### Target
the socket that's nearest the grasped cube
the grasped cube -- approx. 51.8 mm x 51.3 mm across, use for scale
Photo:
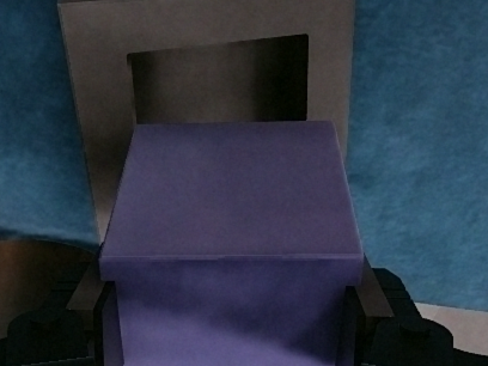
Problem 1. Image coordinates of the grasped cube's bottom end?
(231, 202)
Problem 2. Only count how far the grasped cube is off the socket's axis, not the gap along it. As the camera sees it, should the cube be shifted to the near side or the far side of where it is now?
the near side
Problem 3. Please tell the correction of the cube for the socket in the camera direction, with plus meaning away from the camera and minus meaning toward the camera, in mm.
-5.8 mm
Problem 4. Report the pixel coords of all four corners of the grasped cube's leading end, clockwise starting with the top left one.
(130, 118), (334, 119), (320, 275), (145, 273)
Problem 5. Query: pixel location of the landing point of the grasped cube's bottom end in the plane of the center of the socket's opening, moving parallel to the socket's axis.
(219, 141)
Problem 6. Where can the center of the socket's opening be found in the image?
(219, 125)
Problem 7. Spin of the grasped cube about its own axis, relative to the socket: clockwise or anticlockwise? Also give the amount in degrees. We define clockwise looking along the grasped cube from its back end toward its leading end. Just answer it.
Clockwise, 2 deg
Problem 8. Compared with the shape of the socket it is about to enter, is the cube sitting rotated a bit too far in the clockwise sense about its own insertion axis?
Yes
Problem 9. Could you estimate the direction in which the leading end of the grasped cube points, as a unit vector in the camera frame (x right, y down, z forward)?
[0.04, -0.53, 0.84]
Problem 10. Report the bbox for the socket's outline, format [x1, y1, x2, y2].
[121, 34, 308, 206]
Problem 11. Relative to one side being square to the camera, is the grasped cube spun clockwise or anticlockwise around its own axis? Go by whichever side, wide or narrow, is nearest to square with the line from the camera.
Anticlockwise
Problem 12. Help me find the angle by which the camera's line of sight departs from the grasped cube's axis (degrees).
36 deg
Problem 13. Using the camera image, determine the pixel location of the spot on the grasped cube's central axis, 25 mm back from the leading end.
(230, 263)
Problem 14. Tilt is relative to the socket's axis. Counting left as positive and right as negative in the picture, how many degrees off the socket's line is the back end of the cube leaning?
8°
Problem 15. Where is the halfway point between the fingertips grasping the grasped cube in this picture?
(230, 292)
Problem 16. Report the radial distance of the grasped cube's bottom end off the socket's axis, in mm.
6.0 mm
